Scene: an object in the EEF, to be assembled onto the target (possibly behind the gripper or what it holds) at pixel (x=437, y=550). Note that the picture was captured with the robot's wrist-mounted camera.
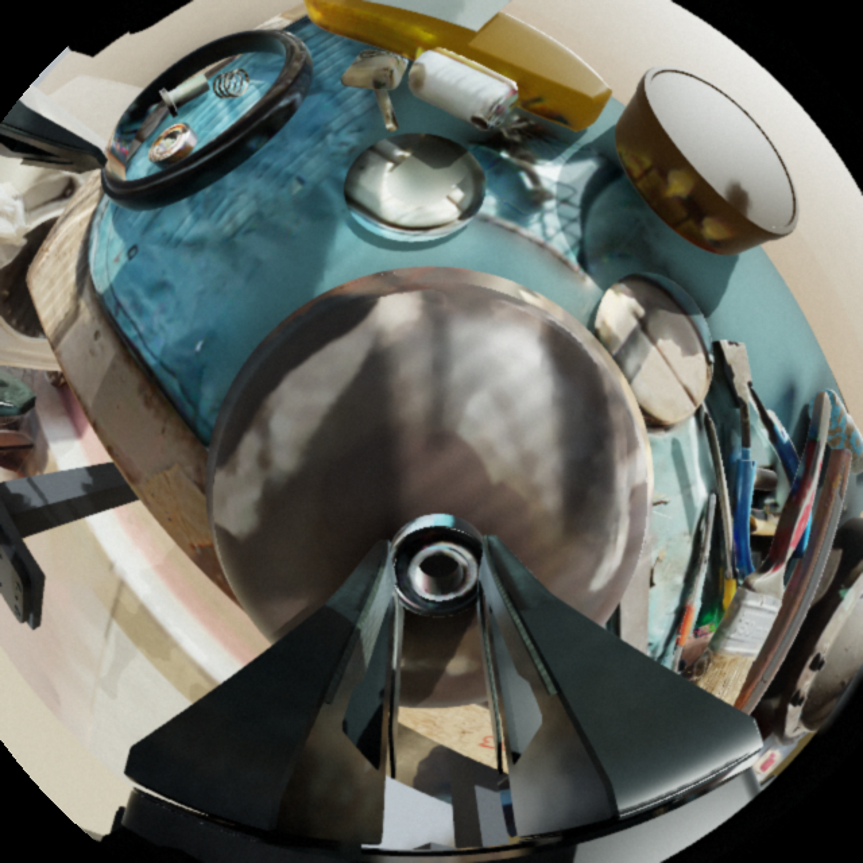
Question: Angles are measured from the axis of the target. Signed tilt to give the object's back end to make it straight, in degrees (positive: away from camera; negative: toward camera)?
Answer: -5°

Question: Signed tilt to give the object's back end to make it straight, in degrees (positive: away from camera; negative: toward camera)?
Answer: -5°

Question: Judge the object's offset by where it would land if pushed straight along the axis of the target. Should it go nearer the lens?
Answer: Yes

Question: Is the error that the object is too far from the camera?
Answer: Yes
